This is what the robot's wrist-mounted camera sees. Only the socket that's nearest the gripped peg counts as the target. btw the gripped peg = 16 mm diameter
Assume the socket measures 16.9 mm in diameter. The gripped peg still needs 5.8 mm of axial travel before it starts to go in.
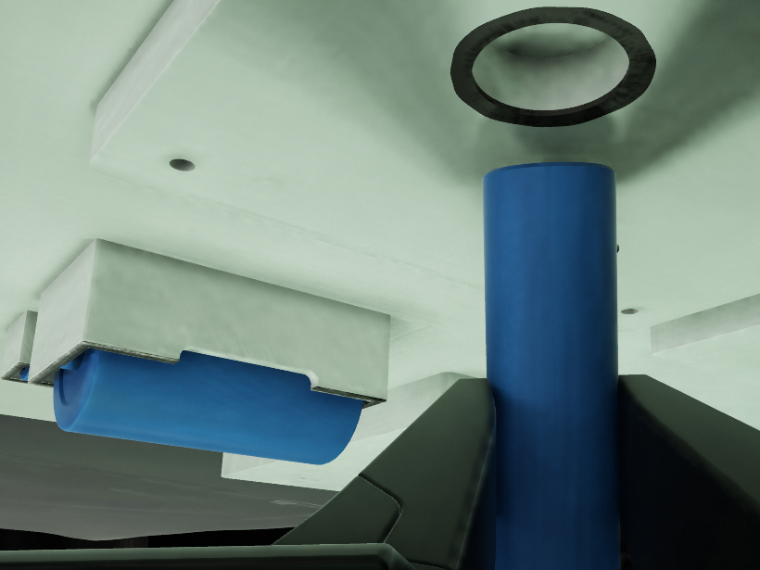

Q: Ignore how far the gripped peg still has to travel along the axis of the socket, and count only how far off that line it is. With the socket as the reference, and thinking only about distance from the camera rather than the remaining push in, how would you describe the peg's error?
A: Further from the camera than the target

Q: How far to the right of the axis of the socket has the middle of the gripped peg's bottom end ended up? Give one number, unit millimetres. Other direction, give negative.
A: 0

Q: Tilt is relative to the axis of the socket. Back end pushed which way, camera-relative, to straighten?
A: Toward the camera.

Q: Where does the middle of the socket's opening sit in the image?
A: (549, 73)

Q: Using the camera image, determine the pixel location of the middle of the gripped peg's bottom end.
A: (548, 172)

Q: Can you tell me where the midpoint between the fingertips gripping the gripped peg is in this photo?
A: (537, 417)

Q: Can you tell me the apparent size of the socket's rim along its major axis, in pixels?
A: 158

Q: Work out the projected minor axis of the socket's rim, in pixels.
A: 92

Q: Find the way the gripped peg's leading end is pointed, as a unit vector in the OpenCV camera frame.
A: [-0.02, -1.00, -0.06]

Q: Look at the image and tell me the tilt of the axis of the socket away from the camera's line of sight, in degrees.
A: 56

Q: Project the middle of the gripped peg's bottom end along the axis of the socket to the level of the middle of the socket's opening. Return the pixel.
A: (547, 129)

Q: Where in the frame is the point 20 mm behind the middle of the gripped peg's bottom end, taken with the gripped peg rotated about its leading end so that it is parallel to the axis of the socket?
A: (550, 330)
